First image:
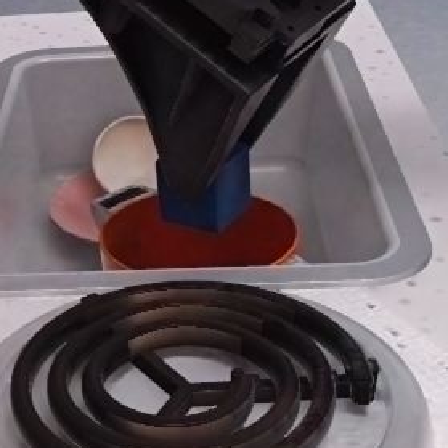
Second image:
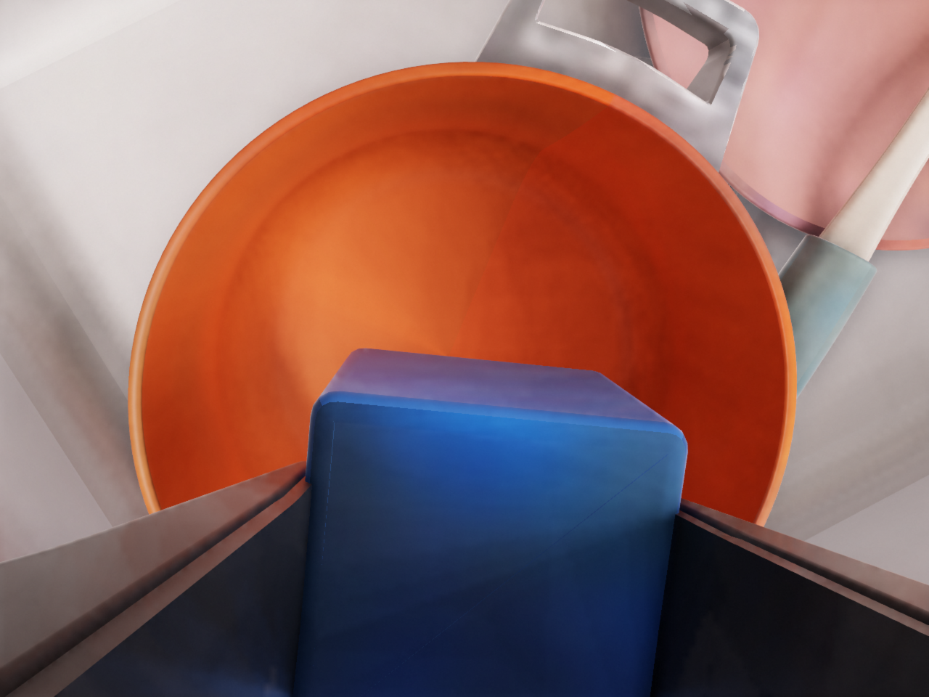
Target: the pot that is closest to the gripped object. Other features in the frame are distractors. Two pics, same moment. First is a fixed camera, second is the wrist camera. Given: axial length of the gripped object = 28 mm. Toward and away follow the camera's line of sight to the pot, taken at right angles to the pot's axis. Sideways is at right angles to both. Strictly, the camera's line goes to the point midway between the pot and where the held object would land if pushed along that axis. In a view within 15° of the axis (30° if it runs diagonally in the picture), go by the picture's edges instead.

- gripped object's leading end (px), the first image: x=206, y=213
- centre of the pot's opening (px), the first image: x=198, y=231
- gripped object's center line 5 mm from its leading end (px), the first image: x=205, y=202
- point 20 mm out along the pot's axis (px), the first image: x=197, y=188
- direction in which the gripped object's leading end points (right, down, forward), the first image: [0.13, 0.85, 0.52]
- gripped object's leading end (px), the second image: x=465, y=482
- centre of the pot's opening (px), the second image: x=478, y=413
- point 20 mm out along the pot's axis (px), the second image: x=504, y=460
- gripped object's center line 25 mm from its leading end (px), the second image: x=481, y=578
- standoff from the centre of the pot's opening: 11.0 mm
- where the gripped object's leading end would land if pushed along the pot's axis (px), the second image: x=455, y=454
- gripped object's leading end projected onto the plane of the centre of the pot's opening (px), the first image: x=206, y=236
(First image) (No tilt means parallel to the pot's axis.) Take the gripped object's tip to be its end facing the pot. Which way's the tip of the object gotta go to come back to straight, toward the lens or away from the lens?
Toward
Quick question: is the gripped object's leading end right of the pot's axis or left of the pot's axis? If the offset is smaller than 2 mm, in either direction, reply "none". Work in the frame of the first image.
right
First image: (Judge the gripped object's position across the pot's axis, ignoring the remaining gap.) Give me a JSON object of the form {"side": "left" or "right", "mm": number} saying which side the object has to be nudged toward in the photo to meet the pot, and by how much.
{"side": "left", "mm": 3.5}
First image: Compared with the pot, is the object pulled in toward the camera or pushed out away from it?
Pulled in
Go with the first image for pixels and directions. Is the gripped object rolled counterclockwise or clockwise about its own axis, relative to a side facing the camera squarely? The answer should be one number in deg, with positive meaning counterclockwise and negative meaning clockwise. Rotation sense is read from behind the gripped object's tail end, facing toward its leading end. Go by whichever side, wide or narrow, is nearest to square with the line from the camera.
-32.7
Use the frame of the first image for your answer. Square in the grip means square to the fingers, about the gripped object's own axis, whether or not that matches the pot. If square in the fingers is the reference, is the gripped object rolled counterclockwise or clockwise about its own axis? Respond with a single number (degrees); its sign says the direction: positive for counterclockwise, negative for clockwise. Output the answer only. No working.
-0.2
